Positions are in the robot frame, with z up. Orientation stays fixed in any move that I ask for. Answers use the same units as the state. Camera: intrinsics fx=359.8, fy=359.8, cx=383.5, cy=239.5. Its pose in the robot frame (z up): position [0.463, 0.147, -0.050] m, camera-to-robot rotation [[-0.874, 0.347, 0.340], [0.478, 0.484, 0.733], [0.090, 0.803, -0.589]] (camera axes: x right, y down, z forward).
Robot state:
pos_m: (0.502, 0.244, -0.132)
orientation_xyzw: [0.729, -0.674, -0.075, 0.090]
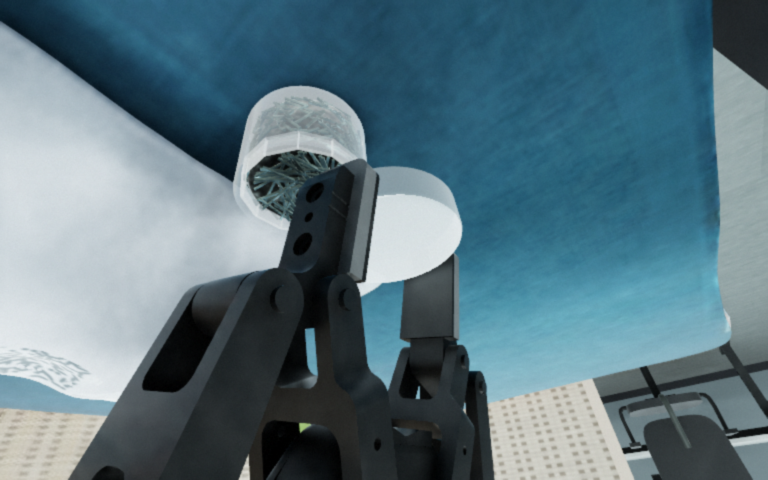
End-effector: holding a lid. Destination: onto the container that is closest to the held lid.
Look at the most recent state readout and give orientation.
[0.729, -0.674, -0.075, 0.090]
